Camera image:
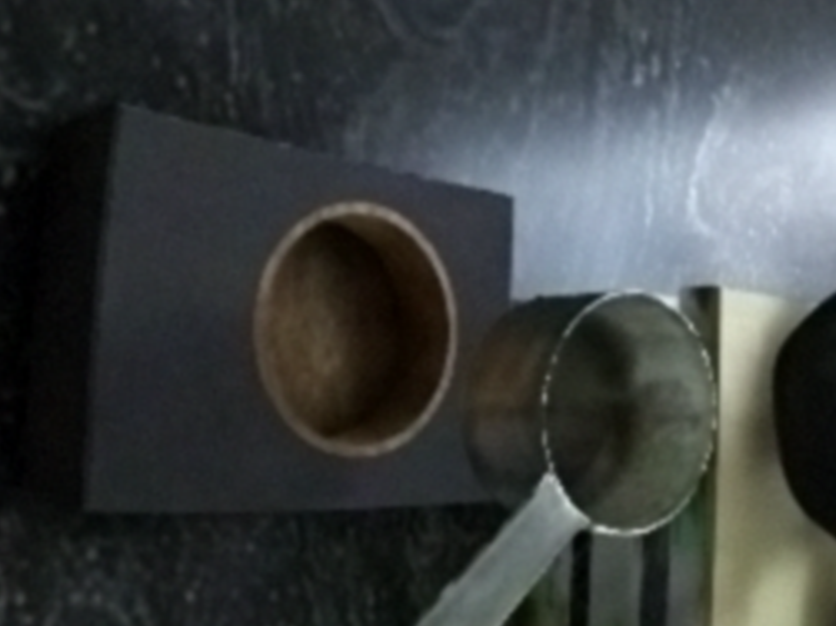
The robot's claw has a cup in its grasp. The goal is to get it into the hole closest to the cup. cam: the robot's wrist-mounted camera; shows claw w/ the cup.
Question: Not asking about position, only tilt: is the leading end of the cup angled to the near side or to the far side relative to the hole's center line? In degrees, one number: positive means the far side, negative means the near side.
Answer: 7

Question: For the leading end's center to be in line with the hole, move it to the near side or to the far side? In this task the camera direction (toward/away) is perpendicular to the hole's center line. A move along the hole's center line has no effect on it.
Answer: near side

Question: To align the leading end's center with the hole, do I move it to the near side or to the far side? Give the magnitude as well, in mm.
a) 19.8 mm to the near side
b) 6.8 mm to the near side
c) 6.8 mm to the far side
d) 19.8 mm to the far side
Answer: a

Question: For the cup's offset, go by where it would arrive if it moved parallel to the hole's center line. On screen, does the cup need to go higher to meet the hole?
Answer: Yes

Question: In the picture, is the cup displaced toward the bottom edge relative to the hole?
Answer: Yes

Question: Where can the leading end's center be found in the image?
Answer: x=543, y=409

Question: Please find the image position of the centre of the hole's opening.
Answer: x=363, y=329

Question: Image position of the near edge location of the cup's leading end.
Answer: x=454, y=409

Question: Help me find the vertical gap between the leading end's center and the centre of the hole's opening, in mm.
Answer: 29.7 mm

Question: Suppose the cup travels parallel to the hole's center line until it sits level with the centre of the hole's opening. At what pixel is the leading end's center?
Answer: x=436, y=402
